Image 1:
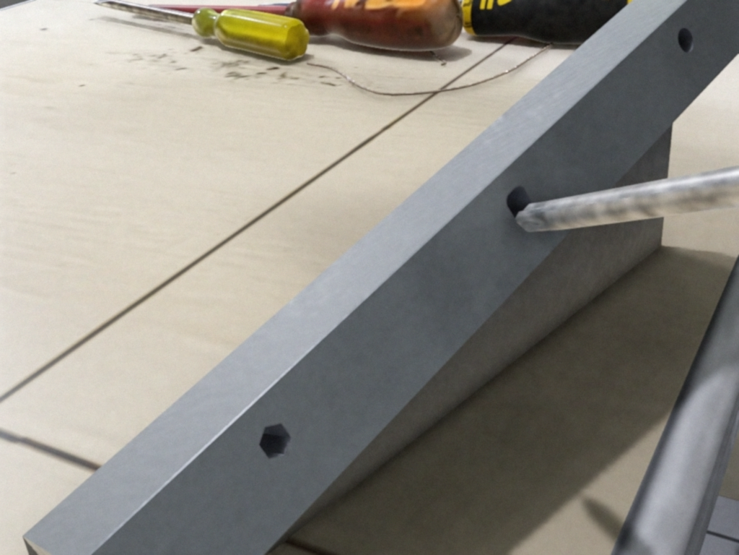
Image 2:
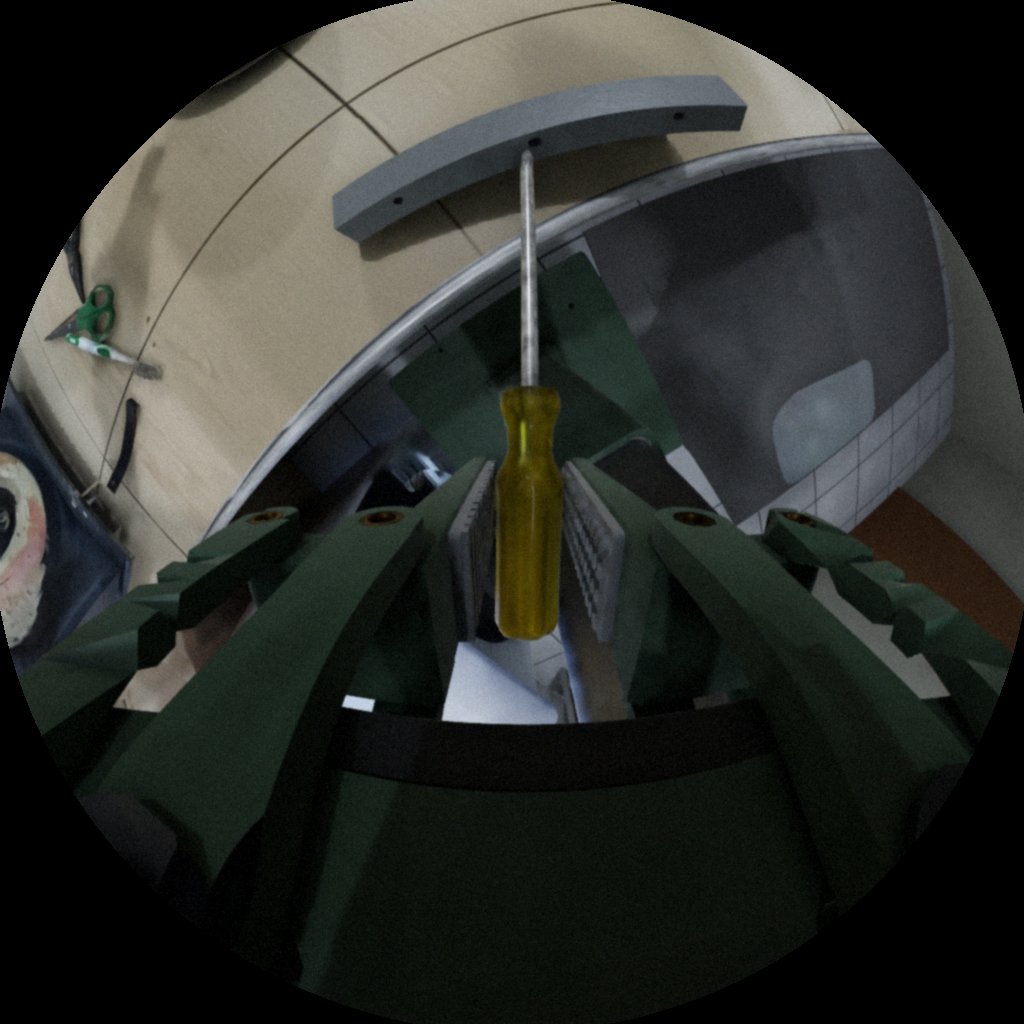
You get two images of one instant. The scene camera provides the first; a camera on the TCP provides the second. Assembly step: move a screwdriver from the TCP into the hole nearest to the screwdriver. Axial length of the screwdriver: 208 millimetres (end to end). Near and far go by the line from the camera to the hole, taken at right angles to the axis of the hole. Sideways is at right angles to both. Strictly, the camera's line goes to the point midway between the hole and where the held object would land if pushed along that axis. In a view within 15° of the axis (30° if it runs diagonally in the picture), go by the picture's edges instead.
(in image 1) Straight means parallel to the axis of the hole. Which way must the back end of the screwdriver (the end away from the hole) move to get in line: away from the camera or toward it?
Away from the camera
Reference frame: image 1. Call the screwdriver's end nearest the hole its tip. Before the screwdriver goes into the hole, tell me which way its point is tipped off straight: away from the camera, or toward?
Away
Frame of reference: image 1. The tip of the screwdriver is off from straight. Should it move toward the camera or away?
toward
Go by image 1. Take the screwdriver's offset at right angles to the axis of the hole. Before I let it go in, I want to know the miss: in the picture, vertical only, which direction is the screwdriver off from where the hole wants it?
Down
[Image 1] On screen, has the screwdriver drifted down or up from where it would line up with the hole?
Down
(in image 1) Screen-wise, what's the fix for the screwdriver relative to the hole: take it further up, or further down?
Take it further up on the screen.
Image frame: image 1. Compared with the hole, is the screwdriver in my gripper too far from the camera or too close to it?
It's too close to the camera.
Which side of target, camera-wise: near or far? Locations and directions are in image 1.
Near.
